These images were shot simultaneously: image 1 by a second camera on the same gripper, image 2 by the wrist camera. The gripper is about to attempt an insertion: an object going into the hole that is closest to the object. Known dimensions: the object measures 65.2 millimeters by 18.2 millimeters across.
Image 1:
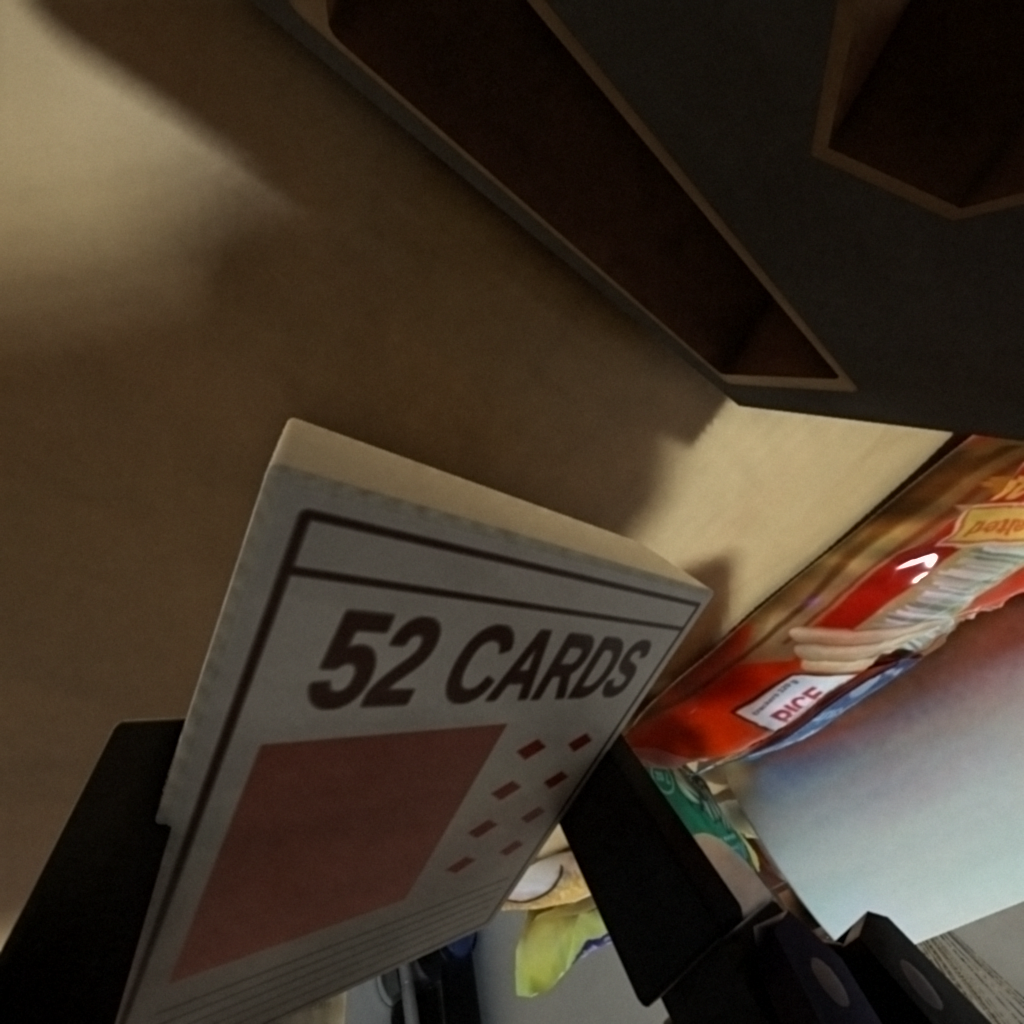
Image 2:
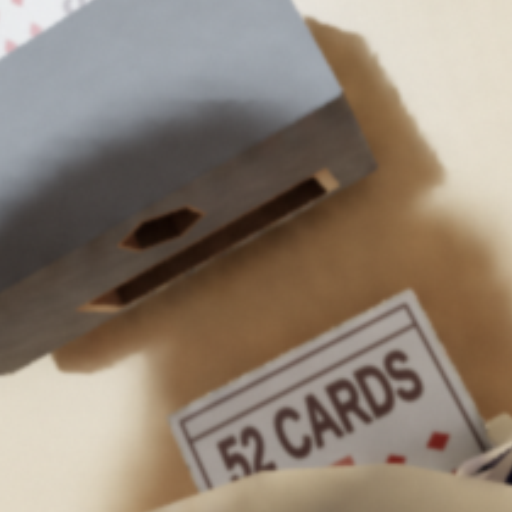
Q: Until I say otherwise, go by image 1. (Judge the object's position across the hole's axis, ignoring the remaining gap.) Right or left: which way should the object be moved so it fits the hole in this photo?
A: left

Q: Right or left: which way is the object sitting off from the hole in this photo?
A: right

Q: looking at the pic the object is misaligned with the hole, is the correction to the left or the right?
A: to the left

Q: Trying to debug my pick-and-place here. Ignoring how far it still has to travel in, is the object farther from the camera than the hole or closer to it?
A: Farther

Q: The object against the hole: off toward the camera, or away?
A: away

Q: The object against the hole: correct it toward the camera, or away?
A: toward the camera
